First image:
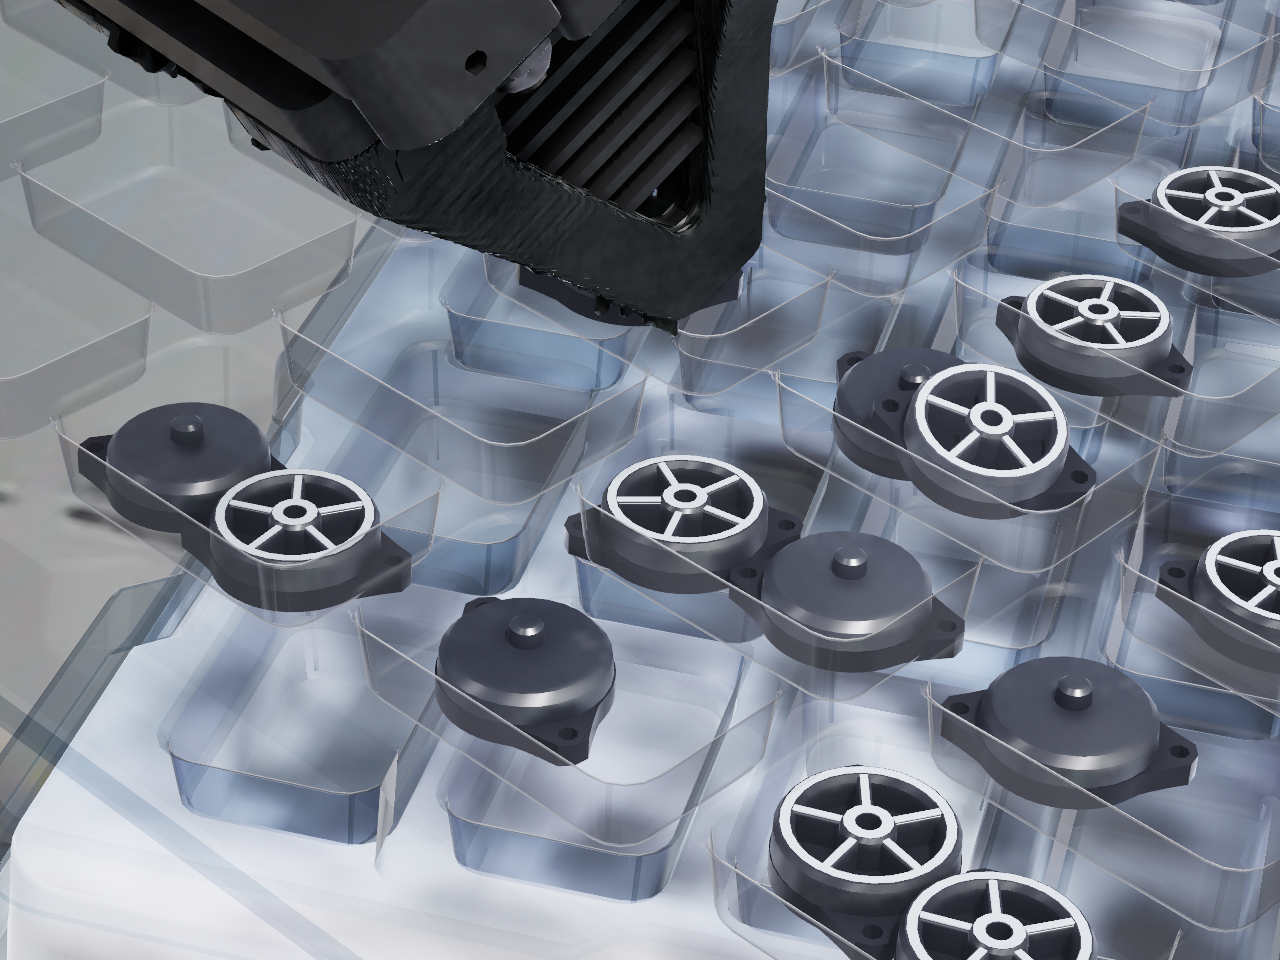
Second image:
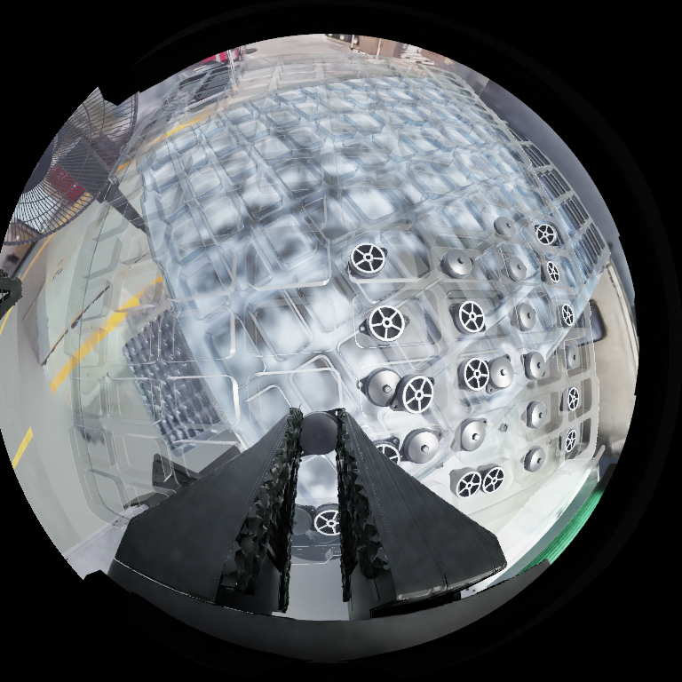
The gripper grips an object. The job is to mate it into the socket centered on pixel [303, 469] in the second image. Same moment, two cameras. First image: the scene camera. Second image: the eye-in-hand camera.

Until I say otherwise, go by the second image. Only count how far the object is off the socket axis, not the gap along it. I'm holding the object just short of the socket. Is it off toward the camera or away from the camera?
It's off toward the camera.
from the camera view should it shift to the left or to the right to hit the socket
to the left
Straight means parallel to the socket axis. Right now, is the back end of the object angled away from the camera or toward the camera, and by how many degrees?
Toward the camera, 2.0 degrees
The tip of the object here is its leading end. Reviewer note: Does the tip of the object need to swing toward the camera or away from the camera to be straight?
The tip needs to swing 2.0° toward the camera.
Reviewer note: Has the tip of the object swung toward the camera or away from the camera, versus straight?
The tip has swung 2.0° away from the camera.
